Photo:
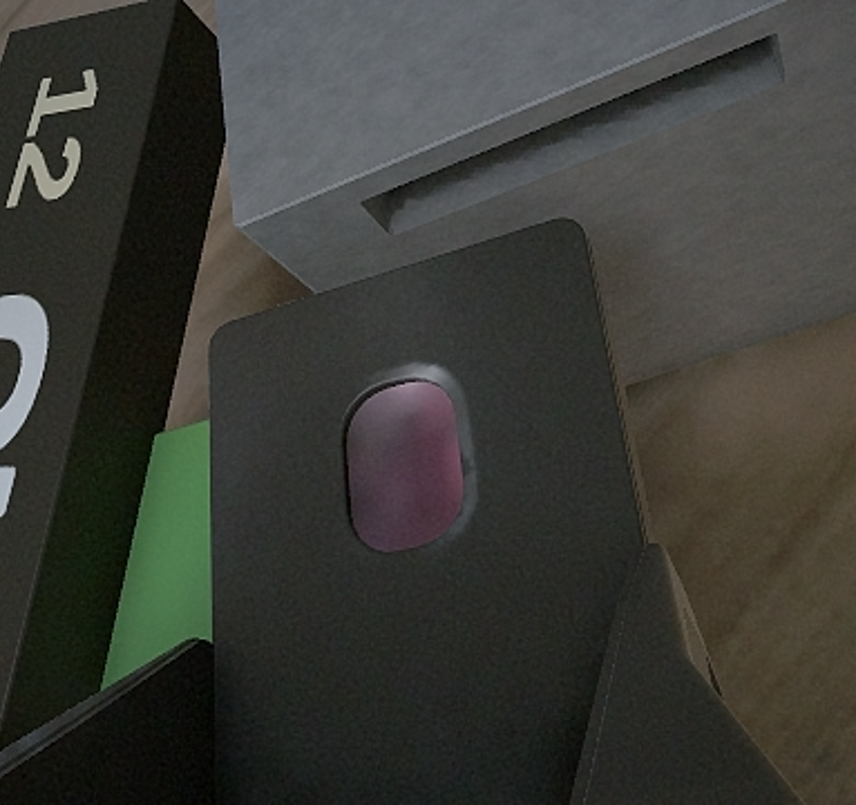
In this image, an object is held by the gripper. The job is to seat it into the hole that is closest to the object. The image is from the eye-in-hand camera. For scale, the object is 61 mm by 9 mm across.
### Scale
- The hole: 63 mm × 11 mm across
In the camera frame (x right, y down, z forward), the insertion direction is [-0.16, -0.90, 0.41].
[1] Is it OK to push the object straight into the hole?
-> Not yet. Tilt the object's tail end 3° to the right, pivoting on its leading end. Shift the object 0.0291 m to the right and 0.0092 m nearer to the camera. Then guide it straight in.
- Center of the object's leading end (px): (394, 284)
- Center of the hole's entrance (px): (565, 144)
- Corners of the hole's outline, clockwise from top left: (358, 202), (777, 31), (786, 82), (391, 236)
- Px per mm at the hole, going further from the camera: 4.3
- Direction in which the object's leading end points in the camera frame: [-0.11, -0.91, 0.40]
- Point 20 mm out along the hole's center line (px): (595, 258)
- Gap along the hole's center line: 0.0116 m
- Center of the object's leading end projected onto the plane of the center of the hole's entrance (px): (384, 221)
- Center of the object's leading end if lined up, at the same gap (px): (582, 208)
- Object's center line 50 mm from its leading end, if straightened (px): (446, 609)
